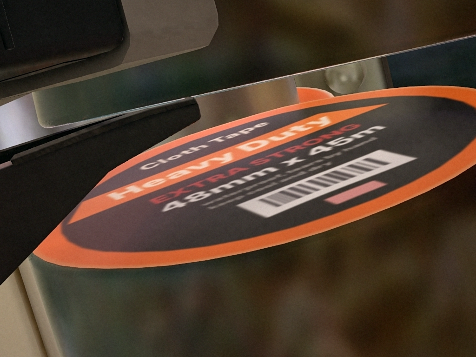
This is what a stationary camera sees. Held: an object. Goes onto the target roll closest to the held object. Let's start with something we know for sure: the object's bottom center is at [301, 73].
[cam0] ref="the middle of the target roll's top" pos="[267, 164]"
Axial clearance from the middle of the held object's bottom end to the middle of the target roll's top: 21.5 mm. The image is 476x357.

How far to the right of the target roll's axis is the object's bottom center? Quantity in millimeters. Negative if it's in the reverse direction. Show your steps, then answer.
Bottom at [301, 73], target roll at [267, 164]
Gap along the axis ≈ 21.5 mm
Pushed straight on, it lands at [323, 159]
Its miss has a component of 55.6 px right
Scale that way ≈ 4.09 px/mm
Offset = 55.6 / 4.09 = 13.6 mm
Answer: 13.6
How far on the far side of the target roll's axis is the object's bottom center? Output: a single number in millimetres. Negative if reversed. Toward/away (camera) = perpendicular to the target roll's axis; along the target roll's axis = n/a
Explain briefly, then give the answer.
Bottom at [301, 73], target roll at [267, 164]
Gap along the axis ≈ 21.5 mm
Pushed straight on, it lands at [323, 159]
Its miss has a component of 9.2 px to the near side
Scale that way ≈ 1.06 px/mm
Offset = 9.2 / 1.06 = 8.7 mm
Answer: -8.7
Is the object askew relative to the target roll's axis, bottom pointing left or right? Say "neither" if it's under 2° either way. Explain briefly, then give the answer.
Bottom at [301, 73]
10 mm back along its center line: [292, 32]
If it were straight, that would be at [290, 33]
The difference has a component of 2.2 px right
At about 4.27 px/mm, that's 2.2 / 4.27 = 0.5 mm
Its top leans asin(0.5 / 10) = 3° that way, so its bottom points left
Answer: left
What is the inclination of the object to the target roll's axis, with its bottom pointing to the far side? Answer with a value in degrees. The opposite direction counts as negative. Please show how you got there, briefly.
If it were straight, the object would be seen about 79° from end-on
It's seen about 90° from end-on
Its top leans 90 - 79 = 11° to the far side, so its bottom points to the near side
Answer: -11
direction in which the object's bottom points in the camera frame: [0.21, 0.98, 0.07]
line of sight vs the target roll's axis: 75°
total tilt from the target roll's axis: 11°
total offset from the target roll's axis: 16.1 mm
